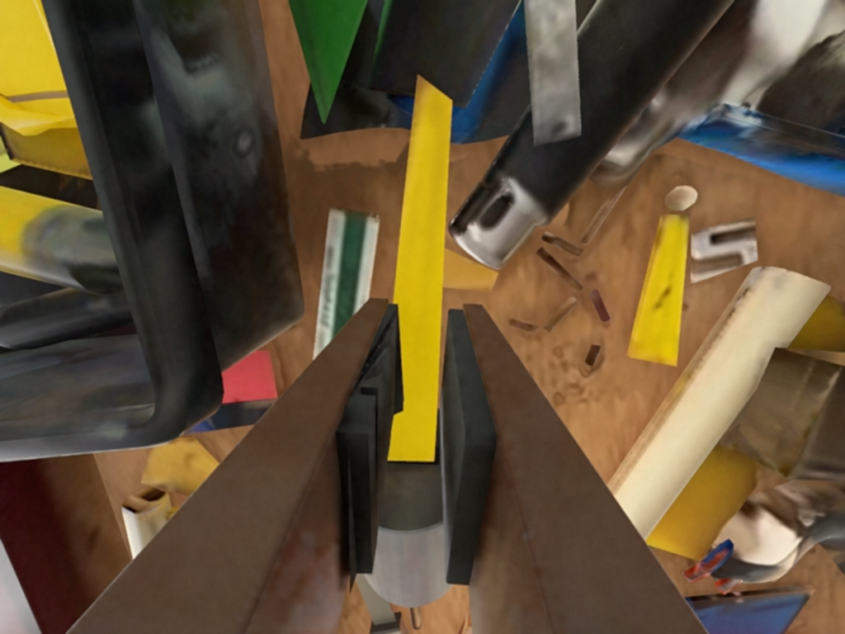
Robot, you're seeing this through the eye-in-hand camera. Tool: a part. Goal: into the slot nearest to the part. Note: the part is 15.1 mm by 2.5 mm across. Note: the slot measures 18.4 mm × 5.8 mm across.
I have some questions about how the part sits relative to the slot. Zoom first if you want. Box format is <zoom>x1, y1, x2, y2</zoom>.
<zoom>240, 250, 550, 560</zoom>
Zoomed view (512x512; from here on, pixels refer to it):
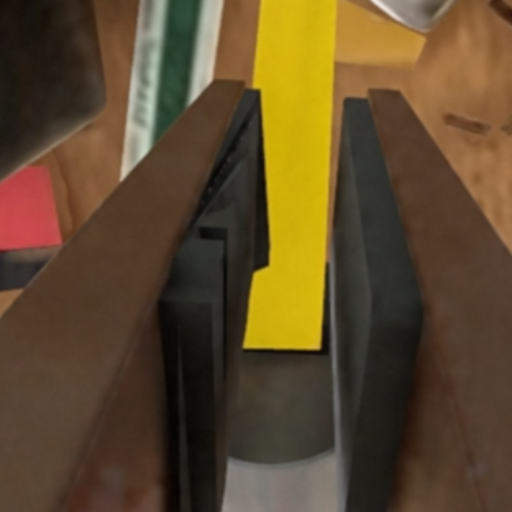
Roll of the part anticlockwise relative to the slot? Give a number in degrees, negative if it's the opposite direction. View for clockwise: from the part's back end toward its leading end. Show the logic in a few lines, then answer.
Across its leading end, its midline runs from (226, 342) to (319, 343)
Matched to the slot, that would run from (227, 337) to (319, 347)
So it's rolled about 7° anticlockwise
Answer: 7
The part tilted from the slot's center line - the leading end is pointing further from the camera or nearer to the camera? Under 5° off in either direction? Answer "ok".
Nearer
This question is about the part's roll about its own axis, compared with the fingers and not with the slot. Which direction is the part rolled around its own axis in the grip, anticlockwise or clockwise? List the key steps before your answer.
Across its leading end, its midline runs from (226, 342) to (319, 343)
Square in the fingers, that would run from (227, 338) to (319, 346)
So it's rolled about 6° anticlockwise
Answer: Anticlockwise
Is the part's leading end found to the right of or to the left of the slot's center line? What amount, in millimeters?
0.7 mm left
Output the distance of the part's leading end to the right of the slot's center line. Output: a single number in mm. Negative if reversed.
-0.7
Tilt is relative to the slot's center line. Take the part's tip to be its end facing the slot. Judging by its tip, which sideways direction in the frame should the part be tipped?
Right
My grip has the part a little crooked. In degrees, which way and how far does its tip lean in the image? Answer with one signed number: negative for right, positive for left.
7°
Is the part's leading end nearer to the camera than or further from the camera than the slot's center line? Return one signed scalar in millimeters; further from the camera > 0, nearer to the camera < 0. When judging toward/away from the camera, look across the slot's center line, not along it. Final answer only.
-3.8
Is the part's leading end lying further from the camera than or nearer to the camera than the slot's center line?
Nearer
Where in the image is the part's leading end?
(273, 342)
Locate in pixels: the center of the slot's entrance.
(277, 337)
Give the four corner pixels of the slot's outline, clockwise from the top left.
(228, 320), (330, 325), (329, 355), (221, 350)
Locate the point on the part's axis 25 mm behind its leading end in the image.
(284, 207)
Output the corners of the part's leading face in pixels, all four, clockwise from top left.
(227, 336), (318, 337), (320, 349), (226, 348)
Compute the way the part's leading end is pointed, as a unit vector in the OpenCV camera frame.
[-0.08, 0.95, 0.31]
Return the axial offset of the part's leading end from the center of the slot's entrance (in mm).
4.3
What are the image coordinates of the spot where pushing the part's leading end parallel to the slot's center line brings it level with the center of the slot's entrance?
(274, 358)
